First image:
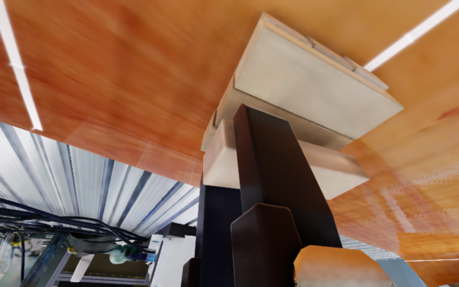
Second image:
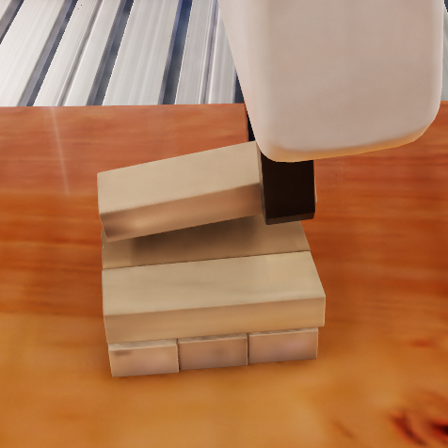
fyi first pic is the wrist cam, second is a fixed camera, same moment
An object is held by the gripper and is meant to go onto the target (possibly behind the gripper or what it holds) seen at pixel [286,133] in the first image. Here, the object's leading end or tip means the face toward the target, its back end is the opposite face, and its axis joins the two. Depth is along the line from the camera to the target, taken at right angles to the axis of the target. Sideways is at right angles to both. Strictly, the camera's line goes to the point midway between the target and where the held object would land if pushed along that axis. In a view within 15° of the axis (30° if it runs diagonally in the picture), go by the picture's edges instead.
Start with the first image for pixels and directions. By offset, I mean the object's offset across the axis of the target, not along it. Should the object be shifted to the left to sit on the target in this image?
No
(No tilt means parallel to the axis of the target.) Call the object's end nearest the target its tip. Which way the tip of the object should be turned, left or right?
It should be turned to the right.
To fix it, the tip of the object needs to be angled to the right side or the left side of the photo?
It needs to be angled to the right side.
